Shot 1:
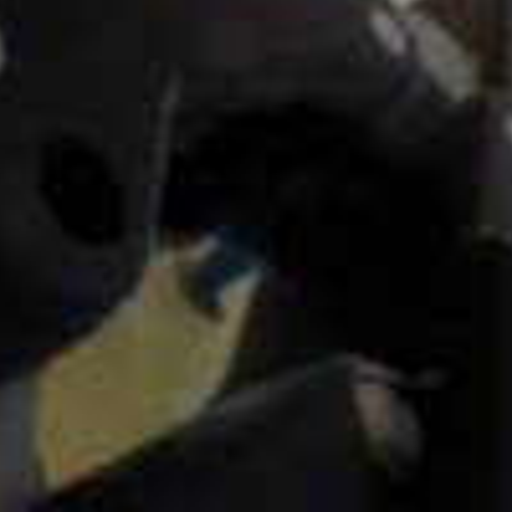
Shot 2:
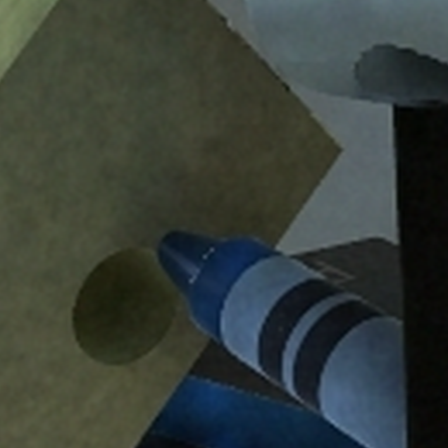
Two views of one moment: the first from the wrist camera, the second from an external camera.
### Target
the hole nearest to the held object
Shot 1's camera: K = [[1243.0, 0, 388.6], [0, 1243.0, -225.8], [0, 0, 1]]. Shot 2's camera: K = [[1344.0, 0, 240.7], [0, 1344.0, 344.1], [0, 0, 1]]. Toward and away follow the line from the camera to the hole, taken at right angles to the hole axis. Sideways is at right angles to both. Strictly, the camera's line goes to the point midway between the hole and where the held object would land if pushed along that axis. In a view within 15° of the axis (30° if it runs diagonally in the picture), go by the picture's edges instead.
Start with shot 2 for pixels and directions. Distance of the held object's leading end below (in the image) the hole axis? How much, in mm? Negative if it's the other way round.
-5.9
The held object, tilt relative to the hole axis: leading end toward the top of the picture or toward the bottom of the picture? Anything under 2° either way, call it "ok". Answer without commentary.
Up
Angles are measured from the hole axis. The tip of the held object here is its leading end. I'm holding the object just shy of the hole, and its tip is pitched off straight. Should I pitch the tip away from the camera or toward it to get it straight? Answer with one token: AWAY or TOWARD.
AWAY
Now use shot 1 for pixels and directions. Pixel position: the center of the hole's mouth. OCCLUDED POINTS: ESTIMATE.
(198, 288)
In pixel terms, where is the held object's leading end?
(192, 292)
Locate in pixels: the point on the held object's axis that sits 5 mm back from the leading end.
(222, 266)
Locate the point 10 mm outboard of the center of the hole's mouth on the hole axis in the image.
(255, 240)
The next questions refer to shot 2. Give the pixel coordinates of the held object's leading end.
(167, 244)
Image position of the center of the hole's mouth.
(127, 307)
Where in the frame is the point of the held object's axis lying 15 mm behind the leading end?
(284, 320)
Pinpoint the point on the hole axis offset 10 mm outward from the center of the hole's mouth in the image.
(198, 352)
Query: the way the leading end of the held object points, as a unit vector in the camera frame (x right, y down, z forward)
[-0.60, -0.41, 0.69]
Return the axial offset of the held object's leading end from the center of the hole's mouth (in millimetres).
1.5
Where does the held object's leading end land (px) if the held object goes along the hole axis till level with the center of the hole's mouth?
(156, 239)
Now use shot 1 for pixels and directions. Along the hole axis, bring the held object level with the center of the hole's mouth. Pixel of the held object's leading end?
(183, 300)
